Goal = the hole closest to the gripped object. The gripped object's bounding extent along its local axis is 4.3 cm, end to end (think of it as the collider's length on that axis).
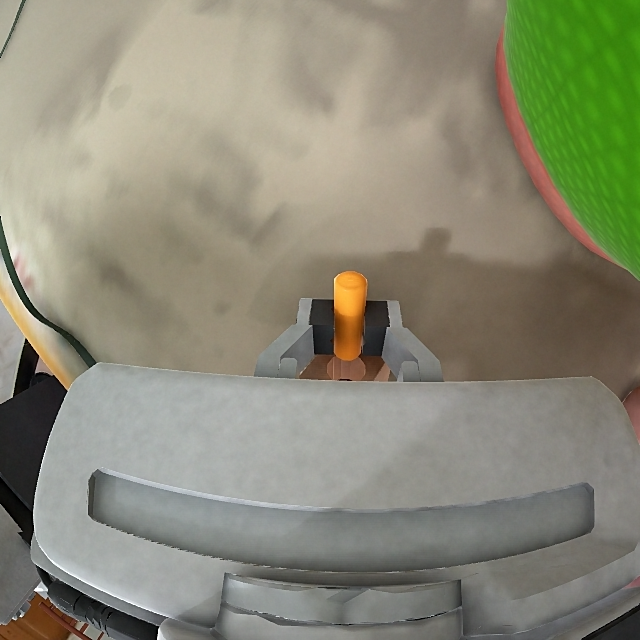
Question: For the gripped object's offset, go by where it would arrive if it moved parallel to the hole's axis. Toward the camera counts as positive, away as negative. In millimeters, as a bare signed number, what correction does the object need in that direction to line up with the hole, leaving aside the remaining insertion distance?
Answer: 8.6
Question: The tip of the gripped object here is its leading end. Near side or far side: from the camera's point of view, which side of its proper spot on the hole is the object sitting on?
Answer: Far side
